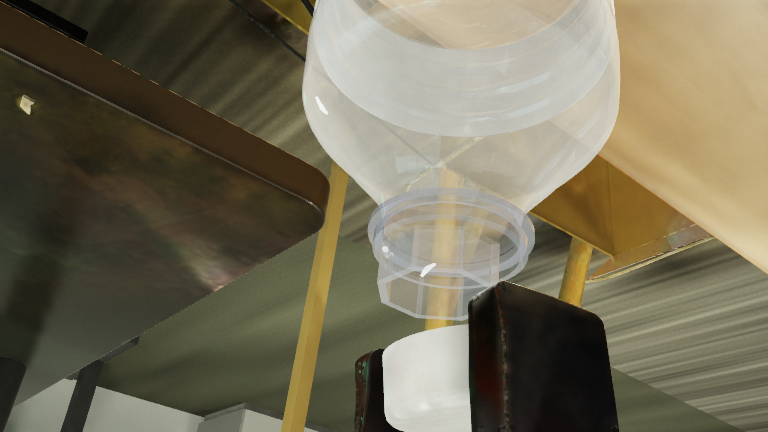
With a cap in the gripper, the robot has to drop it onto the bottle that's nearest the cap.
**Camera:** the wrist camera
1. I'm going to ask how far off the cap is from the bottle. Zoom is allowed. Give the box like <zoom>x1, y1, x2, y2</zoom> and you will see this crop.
<zoom>310, 102, 640, 432</zoom>
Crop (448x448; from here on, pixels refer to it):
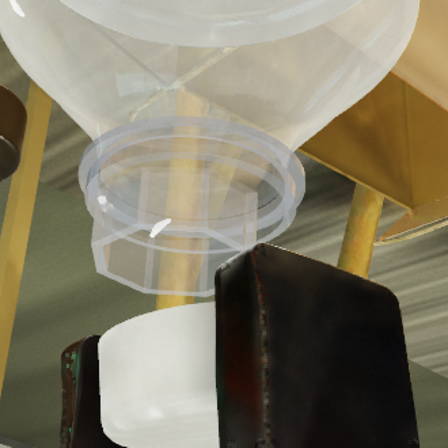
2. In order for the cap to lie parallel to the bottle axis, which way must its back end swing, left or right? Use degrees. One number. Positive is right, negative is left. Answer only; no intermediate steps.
-10
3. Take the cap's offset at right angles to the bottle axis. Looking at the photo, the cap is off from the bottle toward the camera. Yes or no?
No
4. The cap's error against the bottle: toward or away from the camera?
Away
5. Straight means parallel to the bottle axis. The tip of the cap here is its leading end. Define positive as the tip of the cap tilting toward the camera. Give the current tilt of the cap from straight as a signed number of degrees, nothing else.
4
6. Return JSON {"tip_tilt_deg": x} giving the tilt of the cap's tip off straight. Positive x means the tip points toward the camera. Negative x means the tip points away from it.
{"tip_tilt_deg": 4}
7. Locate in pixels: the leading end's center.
(205, 337)
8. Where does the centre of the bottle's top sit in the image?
(174, 262)
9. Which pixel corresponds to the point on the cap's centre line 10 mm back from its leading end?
(216, 419)
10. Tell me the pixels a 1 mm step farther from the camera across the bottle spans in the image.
3.4
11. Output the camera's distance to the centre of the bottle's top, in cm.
12.9 cm
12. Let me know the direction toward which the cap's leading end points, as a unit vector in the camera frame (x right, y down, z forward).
[-0.08, -0.88, 0.46]
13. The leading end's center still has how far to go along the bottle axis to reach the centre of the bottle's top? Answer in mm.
8.9 mm
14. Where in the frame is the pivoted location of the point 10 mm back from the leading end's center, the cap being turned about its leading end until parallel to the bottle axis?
(202, 417)
